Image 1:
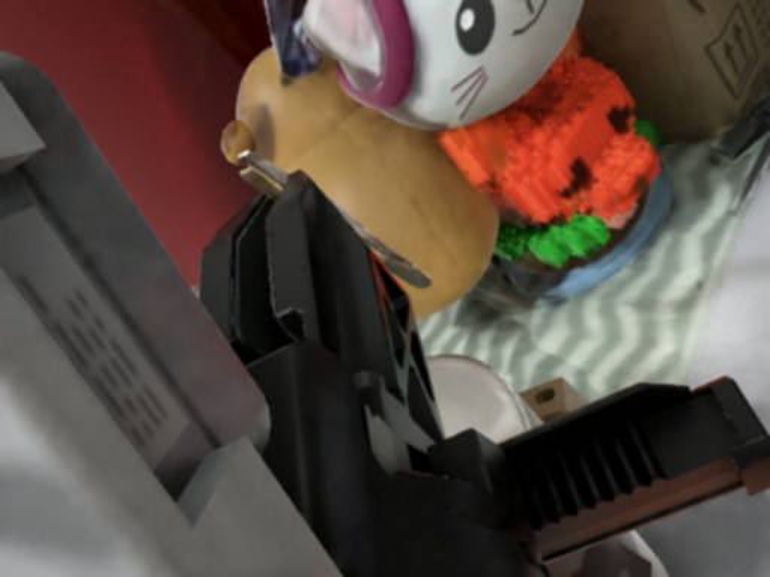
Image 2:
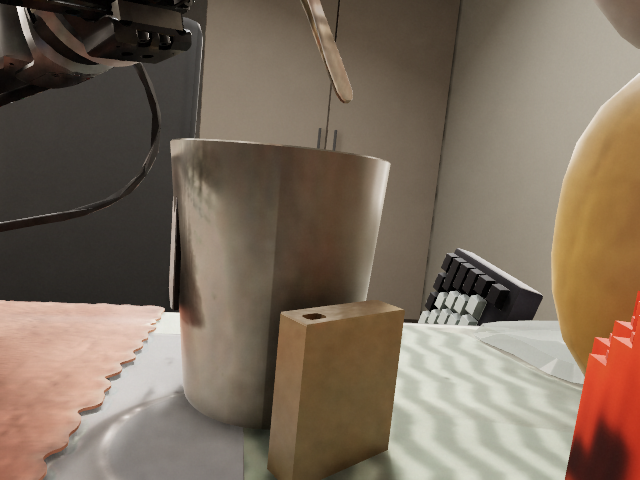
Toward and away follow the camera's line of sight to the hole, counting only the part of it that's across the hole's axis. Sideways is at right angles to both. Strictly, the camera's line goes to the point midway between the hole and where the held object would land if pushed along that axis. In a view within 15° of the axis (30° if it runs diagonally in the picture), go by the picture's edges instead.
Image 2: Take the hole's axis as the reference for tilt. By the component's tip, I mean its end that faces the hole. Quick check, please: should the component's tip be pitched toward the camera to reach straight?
No

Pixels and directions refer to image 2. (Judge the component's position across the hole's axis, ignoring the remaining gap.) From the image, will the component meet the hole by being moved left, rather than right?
Yes

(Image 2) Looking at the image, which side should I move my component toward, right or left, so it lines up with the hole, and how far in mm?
Left, 4 mm

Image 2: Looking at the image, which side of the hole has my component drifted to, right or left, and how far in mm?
Right, 4 mm

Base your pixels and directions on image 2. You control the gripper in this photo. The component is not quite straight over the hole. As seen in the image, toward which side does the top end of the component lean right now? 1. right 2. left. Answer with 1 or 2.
2

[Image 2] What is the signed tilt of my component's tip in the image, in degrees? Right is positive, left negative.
24.8°

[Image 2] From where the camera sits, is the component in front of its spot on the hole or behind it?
in front

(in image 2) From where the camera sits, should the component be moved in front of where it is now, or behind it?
behind
